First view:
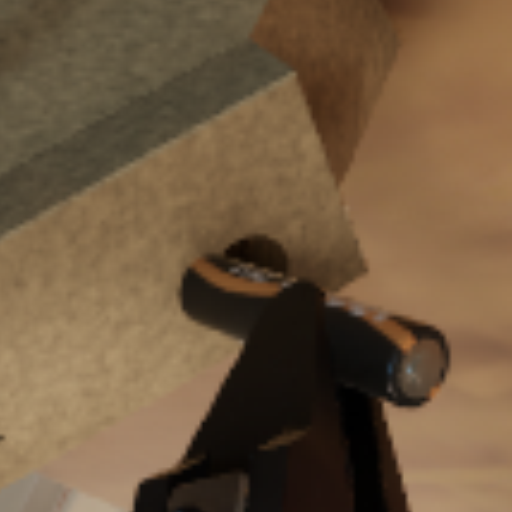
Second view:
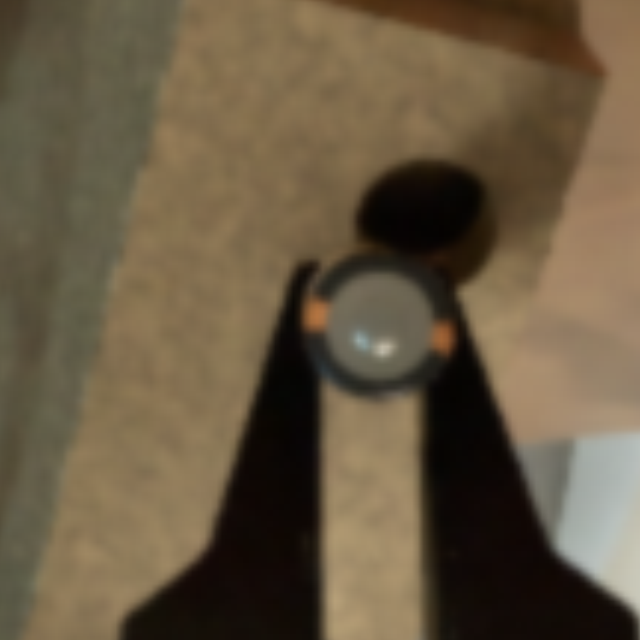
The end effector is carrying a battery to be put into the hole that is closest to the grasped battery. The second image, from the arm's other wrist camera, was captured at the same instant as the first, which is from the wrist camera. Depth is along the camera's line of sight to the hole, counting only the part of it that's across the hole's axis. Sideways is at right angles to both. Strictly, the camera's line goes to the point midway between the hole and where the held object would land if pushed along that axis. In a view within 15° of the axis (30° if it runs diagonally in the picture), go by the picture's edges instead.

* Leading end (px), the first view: [205, 287]
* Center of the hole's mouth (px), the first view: [249, 275]
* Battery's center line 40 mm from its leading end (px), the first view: [401, 361]
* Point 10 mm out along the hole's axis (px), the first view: [279, 307]
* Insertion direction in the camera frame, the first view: [-0.39, -0.37, 0.84]
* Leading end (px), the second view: [359, 301]
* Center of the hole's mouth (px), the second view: [426, 228]
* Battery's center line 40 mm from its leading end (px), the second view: [378, 323]
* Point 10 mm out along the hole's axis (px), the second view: [435, 264]
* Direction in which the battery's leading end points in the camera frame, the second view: [-0.01, -0.06, 1.00]
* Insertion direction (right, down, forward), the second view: [-0.03, -0.36, 0.93]
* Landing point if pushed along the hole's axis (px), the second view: [358, 290]
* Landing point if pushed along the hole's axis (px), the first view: [197, 278]

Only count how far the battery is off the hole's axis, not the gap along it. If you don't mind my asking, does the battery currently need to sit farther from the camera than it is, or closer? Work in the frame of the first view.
farther

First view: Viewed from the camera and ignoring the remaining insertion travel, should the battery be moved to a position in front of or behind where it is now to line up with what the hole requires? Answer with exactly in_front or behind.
behind

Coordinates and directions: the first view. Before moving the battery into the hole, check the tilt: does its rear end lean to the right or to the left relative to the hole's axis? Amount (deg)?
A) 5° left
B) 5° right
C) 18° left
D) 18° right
D

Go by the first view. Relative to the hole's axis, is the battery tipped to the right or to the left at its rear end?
Right

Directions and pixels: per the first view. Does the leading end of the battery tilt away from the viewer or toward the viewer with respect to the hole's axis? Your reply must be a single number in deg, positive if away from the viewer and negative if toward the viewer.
1
